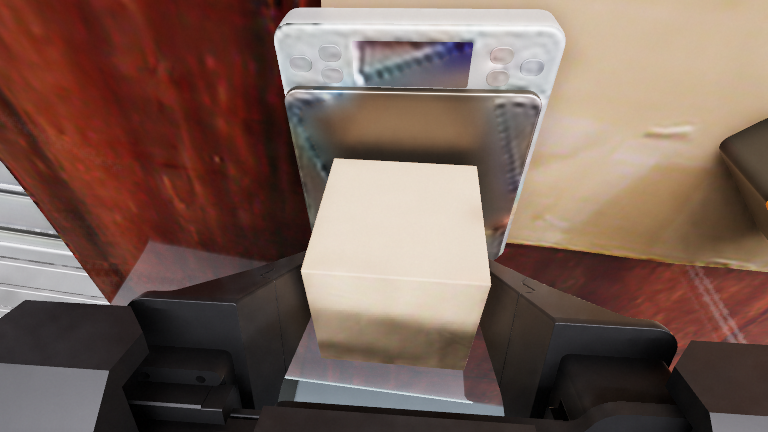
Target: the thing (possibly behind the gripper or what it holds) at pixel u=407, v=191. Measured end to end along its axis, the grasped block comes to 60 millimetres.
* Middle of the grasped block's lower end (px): (402, 213)
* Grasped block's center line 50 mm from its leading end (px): (394, 304)
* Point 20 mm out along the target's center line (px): (406, 222)
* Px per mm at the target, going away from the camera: 1.6
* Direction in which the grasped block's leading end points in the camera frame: [0.09, -0.70, 0.71]
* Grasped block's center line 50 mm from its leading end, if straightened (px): (397, 305)
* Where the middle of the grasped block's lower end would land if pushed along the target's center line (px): (402, 202)

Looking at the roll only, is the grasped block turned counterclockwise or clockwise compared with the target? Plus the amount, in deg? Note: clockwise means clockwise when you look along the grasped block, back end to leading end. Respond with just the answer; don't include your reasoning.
Clockwise, 1°

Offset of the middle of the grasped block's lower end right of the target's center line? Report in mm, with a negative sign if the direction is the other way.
-2.0

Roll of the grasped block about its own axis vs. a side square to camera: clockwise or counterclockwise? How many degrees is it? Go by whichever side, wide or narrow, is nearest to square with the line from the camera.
Counterclockwise, 2°

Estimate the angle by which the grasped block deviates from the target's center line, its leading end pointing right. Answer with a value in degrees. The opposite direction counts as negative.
1

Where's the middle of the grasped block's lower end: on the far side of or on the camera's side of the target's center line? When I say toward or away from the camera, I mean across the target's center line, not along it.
Far side

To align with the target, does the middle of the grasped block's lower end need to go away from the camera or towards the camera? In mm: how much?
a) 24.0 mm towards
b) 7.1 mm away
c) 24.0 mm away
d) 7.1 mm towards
d
